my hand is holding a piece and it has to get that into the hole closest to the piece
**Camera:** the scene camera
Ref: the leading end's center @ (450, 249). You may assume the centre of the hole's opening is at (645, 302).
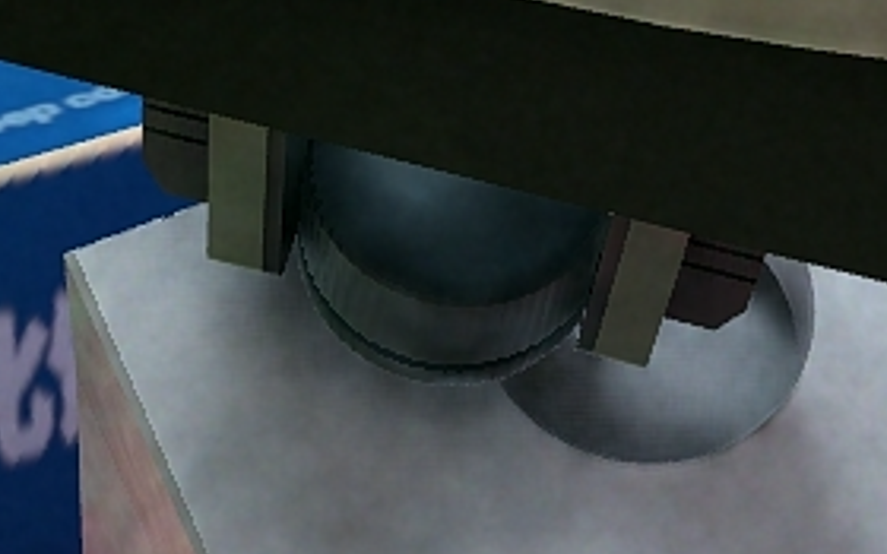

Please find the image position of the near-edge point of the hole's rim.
(615, 461)
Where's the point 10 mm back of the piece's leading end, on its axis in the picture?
(458, 200)
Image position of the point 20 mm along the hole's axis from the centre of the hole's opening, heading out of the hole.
(669, 215)
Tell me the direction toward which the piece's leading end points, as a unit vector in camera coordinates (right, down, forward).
[-0.12, 0.43, 0.89]
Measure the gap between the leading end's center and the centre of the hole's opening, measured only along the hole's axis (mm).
4 mm
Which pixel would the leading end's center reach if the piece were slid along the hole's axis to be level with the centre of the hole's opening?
(447, 268)
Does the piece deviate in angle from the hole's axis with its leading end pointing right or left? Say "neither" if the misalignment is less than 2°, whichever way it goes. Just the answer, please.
neither
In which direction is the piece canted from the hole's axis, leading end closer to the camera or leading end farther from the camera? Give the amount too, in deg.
Closer, 3°
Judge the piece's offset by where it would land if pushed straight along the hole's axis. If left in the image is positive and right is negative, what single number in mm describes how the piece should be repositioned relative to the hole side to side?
-19 mm
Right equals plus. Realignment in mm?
19 mm
